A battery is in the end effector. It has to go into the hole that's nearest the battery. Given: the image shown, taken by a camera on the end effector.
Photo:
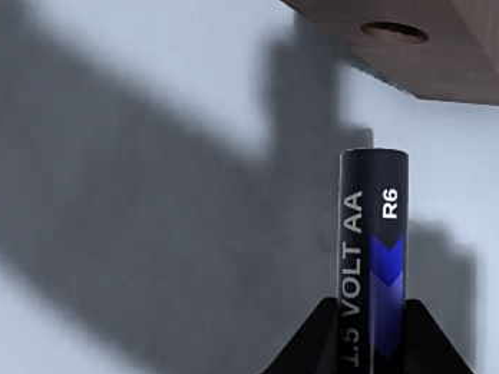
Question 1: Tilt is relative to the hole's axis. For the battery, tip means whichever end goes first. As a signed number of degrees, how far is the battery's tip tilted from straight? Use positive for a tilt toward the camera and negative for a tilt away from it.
-6°
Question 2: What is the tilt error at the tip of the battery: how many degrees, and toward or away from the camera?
6° away from the camera
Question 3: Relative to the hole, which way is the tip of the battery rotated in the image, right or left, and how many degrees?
Left, 8 degrees
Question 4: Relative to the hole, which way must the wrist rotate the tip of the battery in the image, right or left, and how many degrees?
Right, 8 degrees
